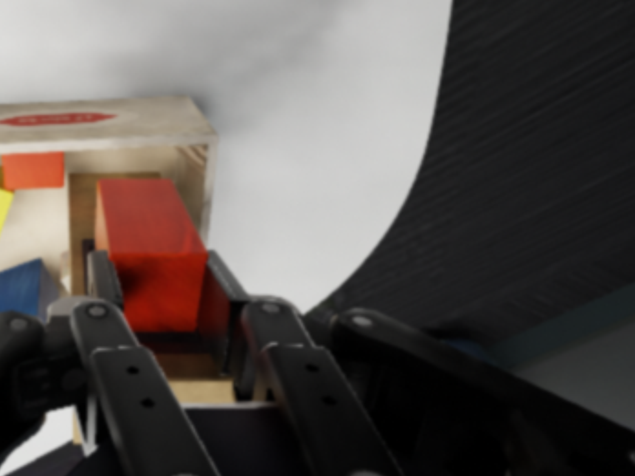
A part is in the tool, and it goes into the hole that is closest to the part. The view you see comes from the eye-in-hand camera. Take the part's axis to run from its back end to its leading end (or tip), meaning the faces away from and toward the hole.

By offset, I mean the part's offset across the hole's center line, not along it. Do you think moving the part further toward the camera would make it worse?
No
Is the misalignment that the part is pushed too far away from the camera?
Yes
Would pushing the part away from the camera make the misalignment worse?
Yes
